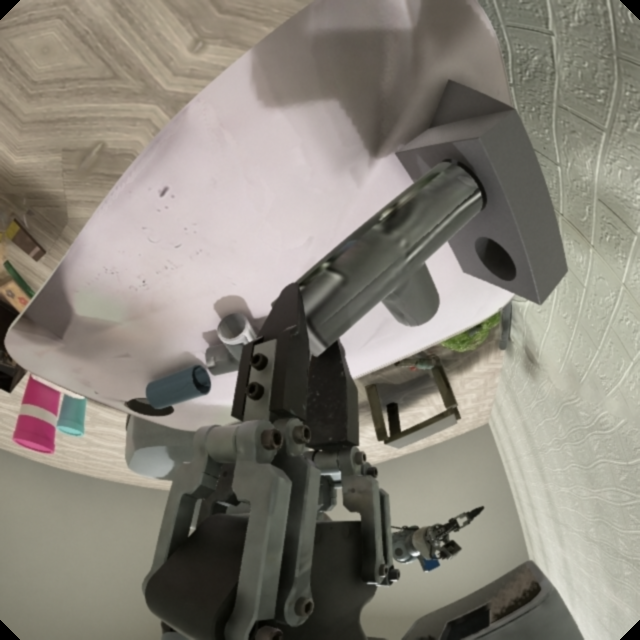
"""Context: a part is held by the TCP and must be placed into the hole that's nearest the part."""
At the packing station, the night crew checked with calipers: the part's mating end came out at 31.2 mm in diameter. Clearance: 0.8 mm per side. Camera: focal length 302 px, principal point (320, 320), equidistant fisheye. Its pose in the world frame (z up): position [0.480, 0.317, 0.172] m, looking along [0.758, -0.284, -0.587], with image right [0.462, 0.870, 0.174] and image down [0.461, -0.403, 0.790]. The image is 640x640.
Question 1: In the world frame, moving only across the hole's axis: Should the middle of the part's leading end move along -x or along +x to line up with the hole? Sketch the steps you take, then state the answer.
Move down in the image ≈ 0.3 mm, along [0.67, 0.26, 0.69]
Move farther from the camera ≈ 3.3 mm, along [0.74, -0.24, -0.63]
x: 0.3 × 0.67 + 3.3 × 0.74 = 2.6 mm
Answer: +x

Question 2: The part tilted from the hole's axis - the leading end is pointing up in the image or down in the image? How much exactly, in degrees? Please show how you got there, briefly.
Leading end at (458, 188)
50 mm back along its center line: (388, 247)
If it were straight, that would be at (388, 248)
The difference has a component of 0.5 px up in the image
At about 2.21 px/mm, that's 0.5 / 2.21 = 0.2 mm
Its tail end leans asin(0.2 / 50) = 0° that way
Answer: 0 degrees

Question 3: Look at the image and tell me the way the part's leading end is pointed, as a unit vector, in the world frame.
[0.02, 0.93, -0.37]

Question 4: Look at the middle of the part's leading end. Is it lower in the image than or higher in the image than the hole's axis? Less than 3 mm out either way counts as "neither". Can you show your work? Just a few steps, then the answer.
Leading end at (458, 188), hole at (461, 185)
Gap along the axis ≈ 4.8 mm
Pushed straight in, it lands at (463, 183)
Its miss has a component of 0.5 px up in the image
Scale that way ≈ 1.97 px/mm
Offset = 0.5 / 1.97 = 0.3 mm
Answer: neither

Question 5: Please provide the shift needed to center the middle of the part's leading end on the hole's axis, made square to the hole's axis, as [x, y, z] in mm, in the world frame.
[2.6, -0.7, -1.9]

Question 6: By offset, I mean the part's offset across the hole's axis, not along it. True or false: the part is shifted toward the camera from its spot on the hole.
True

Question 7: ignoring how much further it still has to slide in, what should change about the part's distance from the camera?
make it farther

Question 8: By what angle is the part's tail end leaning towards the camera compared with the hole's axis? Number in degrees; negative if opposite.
1

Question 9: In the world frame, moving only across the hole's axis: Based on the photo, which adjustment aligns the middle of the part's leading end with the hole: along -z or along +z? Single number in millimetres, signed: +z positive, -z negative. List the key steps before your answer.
Move down in the image ≈ 0.3 mm, along [0.67, 0.26, 0.69]
Move farther from the camera ≈ 3.3 mm, along [0.74, -0.24, -0.63]
z: 0.3 × 0.69 + 3.3 × -0.63 = -1.9 mm
Answer: -1.9
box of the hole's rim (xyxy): [438, 158, 486, 211]
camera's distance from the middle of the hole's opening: 16.6 cm
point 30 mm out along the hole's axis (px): (423, 218)
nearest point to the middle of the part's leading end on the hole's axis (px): (456, 190)
